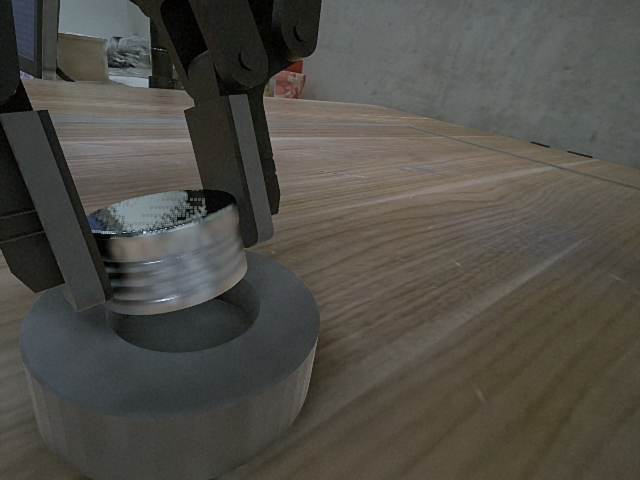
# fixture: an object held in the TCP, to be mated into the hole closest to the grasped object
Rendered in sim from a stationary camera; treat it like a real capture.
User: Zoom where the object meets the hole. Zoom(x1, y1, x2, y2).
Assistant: zoom(10, 120, 290, 400)
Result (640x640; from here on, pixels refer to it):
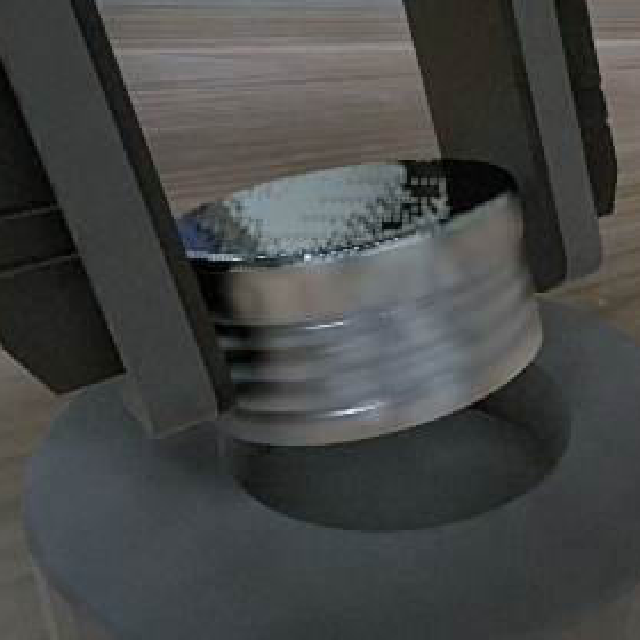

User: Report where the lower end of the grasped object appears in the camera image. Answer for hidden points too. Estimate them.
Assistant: (383, 358)

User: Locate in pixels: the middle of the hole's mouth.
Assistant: (407, 416)

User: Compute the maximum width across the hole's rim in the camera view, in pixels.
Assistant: 354

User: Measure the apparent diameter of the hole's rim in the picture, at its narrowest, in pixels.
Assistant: 197

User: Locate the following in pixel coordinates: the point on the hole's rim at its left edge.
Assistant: (221, 425)

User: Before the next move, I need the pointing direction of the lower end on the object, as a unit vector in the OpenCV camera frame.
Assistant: [0.08, 0.93, 0.36]

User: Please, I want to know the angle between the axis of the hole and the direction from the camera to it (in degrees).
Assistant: 55

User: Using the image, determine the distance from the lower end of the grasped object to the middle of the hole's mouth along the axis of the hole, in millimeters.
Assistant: 6.1

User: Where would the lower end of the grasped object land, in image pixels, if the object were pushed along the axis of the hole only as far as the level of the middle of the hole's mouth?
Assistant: (383, 404)

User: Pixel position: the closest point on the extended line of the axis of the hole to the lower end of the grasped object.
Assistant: (407, 370)

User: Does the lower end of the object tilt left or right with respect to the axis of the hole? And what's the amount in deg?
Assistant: 12° right

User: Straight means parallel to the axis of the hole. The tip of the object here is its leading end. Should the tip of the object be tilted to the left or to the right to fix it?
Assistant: The tip should be tilted to the left.

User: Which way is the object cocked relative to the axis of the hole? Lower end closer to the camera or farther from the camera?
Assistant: closer

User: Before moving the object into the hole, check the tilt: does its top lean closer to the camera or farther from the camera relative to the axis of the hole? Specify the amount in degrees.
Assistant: 8° farther

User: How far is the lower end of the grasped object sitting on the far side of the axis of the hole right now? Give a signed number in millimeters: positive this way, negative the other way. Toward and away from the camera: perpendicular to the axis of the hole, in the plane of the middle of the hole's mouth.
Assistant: 2.6

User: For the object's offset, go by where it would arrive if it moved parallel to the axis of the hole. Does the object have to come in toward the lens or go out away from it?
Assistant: in
